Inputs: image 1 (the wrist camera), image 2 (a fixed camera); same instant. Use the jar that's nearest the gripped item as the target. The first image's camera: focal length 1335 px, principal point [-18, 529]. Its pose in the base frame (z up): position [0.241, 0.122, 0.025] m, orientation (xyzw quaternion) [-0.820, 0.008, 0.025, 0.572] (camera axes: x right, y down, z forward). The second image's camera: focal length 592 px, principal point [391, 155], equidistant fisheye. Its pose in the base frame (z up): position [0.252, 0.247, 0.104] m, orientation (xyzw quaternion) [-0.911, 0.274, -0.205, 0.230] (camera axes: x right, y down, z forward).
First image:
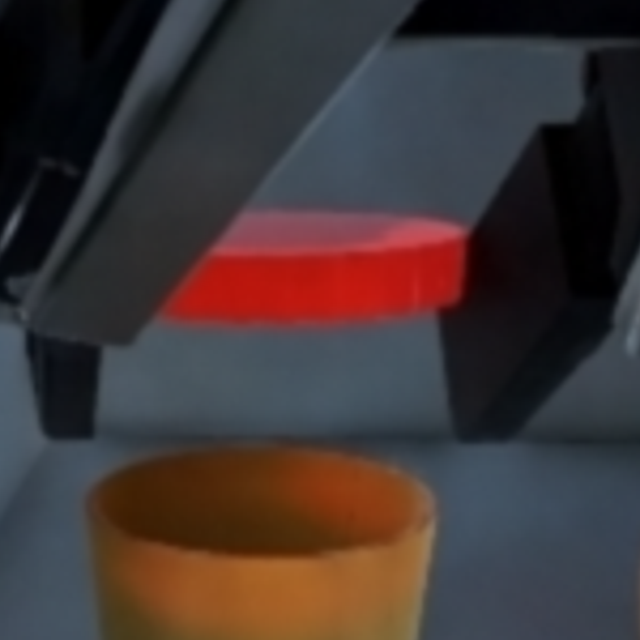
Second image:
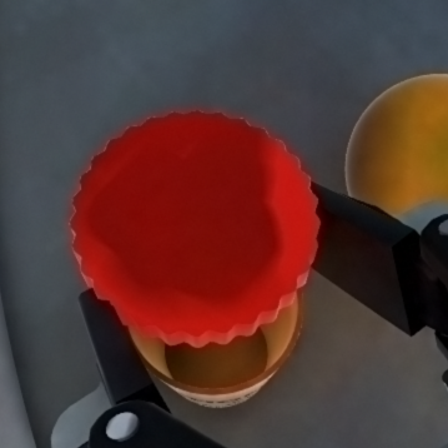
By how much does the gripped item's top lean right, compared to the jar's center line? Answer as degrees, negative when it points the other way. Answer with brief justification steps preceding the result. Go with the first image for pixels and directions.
Lower end at [260, 290]
10 mm back along its center line: [264, 212]
If it were straight, that would be at [262, 212]
The difference has a component of 1.4 px right
At about 8.04 px/mm, that's 1.4 / 8.04 = 0.2 mm
Its top leans asin(0.2 / 10) = 1° that way, so its lower end points left
So: 1

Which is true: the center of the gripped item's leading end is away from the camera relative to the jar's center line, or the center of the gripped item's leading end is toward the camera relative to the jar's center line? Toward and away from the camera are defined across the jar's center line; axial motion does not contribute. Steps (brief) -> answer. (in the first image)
The first image: lower end at [260, 290], jar at [256, 496]
The second image: lower end at [195, 229], jar at [210, 301]
Let g be the gap along the axis, d the offset away from the first image's camera, and s the offset to the right in the first image
s ≈ 0.0 mm
In the first image it looks 26.6 mm out along the axis: 0.95 g + 0.32 d = 26.6
In the second image it looks 14.9 mm out along the axis: 0.31 g + 0.92 d + 0.25 s = 14.9
Solving: g = 25.4 mm, d = 7.6 mm
So: away

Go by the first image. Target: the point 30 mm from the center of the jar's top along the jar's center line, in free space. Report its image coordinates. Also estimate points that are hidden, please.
[261, 265]

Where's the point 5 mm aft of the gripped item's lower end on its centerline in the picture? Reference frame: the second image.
[194, 217]

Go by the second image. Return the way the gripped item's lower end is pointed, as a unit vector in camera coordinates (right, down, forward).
[-0.25, 0.56, 0.79]

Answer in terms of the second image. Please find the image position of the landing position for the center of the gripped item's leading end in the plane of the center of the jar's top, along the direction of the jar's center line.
[200, 273]

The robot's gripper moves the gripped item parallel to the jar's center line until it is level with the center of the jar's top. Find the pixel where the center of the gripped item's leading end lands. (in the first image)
[256, 477]
